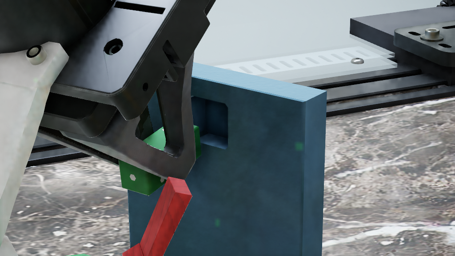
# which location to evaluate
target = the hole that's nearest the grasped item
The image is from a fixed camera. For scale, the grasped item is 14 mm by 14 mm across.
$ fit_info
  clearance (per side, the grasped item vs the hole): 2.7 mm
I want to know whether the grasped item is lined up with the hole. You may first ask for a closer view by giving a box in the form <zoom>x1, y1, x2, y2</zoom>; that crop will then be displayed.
<zoom>90, 60, 280, 250</zoom>
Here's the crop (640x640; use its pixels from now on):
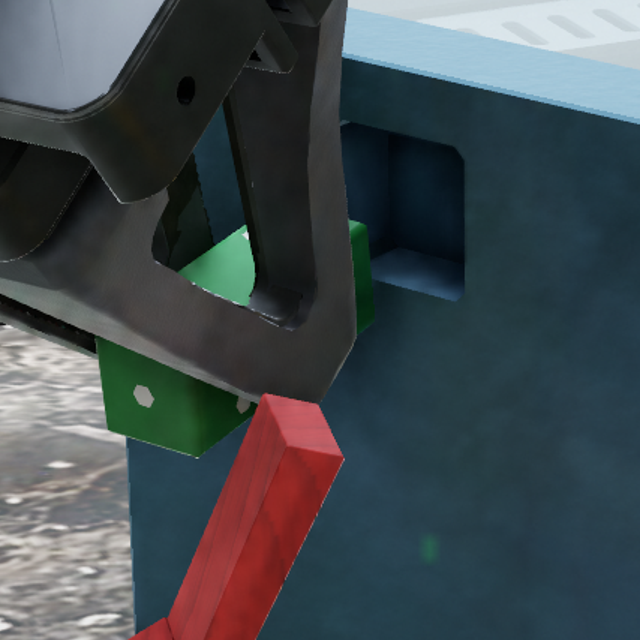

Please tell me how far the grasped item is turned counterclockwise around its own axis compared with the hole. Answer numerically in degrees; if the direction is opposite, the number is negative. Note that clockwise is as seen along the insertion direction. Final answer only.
-1

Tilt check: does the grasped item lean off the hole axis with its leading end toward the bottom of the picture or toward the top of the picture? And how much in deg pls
Up, 8°

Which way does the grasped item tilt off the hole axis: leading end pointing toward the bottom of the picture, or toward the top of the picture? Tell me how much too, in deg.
Up, 8°

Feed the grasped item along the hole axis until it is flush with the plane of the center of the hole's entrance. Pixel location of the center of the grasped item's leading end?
(342, 254)

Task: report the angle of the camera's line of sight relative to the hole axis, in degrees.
42°

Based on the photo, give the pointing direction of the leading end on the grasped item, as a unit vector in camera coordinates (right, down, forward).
[0.55, -0.42, 0.73]

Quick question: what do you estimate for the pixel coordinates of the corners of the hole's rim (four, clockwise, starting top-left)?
(333, 117), (464, 148), (464, 304), (336, 269)

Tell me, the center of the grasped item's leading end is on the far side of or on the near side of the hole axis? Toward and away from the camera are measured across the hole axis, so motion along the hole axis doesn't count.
Far side

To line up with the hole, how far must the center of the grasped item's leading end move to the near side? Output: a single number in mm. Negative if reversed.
11.4

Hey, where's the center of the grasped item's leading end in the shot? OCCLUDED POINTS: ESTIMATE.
(328, 260)

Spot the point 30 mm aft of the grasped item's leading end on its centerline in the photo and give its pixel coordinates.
(176, 372)

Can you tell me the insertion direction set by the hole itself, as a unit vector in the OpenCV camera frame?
[0.60, -0.28, 0.75]
